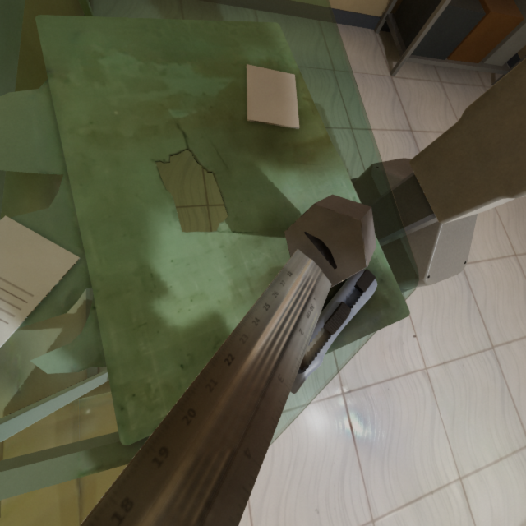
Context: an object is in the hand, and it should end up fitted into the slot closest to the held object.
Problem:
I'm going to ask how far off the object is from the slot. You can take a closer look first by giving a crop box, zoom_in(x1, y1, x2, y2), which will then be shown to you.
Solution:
zoom_in(200, 200, 430, 430)
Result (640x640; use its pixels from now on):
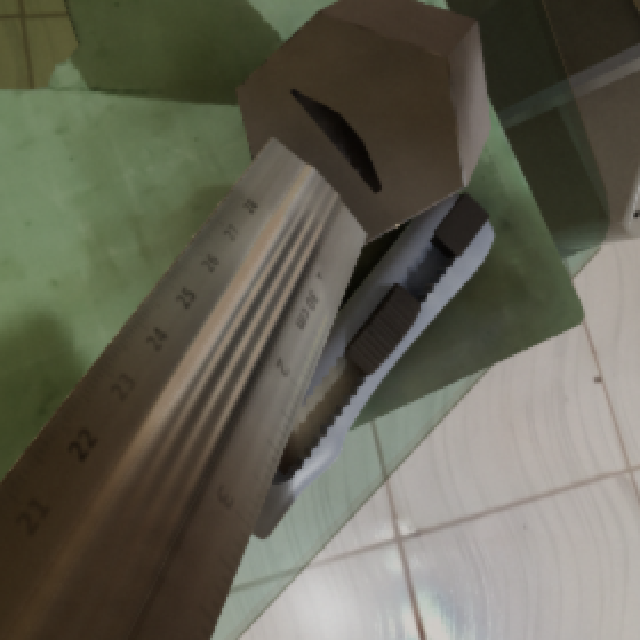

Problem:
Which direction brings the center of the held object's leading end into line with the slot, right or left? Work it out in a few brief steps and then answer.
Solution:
Leading end at (322,184), slot at (341,135)
Gap along the axis ≈ 27.6 mm
Pushed straight in, it lands at (358,143)
Its miss has a component of 17.3 px right
Scale that way ≈ 3.79 px/mm
Offset = 17.3 / 3.79 = 4.6 mm
Answer: left

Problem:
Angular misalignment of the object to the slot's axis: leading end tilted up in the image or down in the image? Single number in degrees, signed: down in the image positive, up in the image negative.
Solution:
-4

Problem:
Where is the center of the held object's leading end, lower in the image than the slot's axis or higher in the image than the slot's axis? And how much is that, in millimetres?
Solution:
1.5 mm lower

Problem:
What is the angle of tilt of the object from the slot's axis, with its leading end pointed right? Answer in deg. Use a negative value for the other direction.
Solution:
-5
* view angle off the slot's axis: 26°
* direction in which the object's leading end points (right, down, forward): [0.44, -0.46, 0.77]
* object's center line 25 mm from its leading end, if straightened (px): (279,233)
